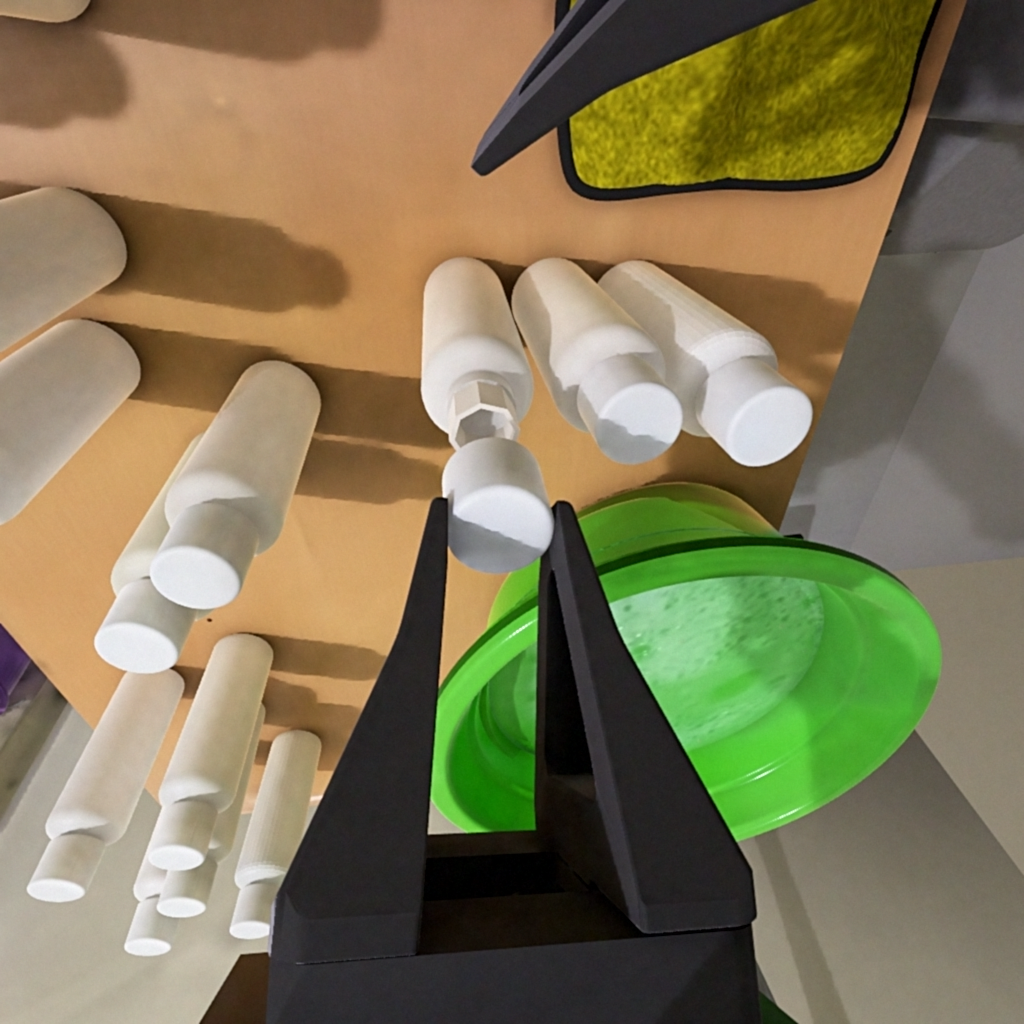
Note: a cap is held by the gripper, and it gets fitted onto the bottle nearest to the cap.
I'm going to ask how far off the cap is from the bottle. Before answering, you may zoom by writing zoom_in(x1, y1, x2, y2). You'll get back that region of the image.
zoom_in(380, 330, 630, 580)
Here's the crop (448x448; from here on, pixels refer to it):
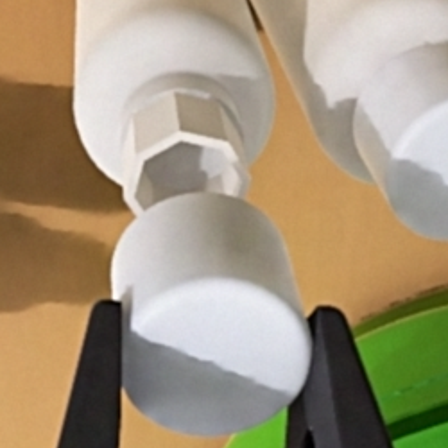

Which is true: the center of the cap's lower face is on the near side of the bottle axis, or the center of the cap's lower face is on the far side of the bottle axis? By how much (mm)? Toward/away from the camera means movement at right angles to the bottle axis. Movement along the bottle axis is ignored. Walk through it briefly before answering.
Leading end at (200, 269), bottle at (188, 189)
Gap along the axis ≈ 19.8 mm
Pushed straight on, it lands at (189, 199)
Its miss has a component of 9.3 px to the far side
Scale that way ≈ 5.53 px/mm
Offset = 9.3 / 5.53 = 1.7 mm
So: 1.7 mm to the far side

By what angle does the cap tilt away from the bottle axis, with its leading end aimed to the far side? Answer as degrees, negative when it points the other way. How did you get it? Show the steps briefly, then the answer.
Leading end at (200, 269)
20 mm back along its center line: (214, 353)
If it were straight, that would be at (214, 357)
The difference has a component of 4.4 px to the near side
At about 6.09 px/mm, that's 4.4 / 6.09 = 0.7 mm
Its tail end leans asin(0.7 / 20) = 2° that way, so its leading end points to the far side
So: 2

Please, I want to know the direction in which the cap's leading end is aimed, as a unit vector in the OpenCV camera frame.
[-0.12, -0.58, 0.81]

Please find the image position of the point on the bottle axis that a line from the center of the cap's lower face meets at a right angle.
(199, 259)
